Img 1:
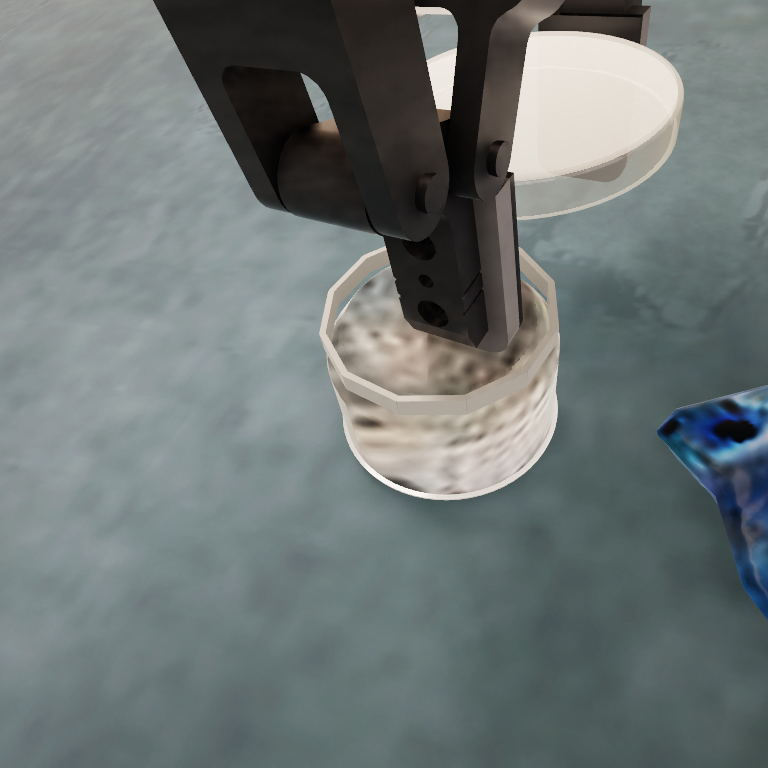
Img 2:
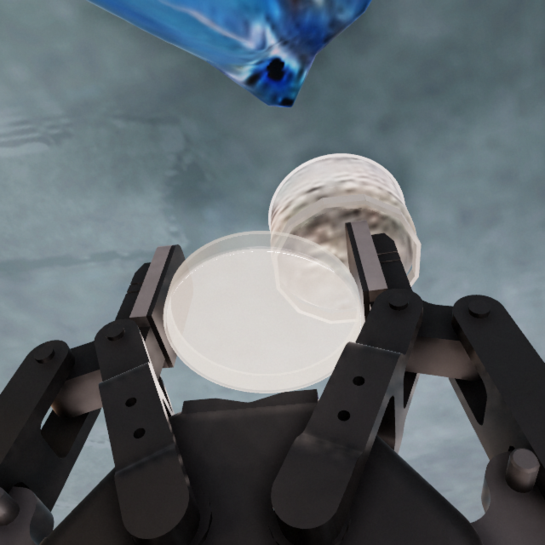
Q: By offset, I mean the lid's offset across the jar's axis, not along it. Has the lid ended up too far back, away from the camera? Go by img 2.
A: No
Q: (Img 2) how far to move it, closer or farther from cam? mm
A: farther, 4.7 mm
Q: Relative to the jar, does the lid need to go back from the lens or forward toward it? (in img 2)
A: Back from the lens, 4.7 mm.
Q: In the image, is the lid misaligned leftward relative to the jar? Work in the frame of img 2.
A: Yes
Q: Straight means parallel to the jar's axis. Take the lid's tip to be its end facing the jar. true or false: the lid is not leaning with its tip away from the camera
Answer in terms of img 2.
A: true
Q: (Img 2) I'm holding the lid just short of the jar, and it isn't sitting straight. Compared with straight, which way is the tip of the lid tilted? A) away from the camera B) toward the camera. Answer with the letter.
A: B
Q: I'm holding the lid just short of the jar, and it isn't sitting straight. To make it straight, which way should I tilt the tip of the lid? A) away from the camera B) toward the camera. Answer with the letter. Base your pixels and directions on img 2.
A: A
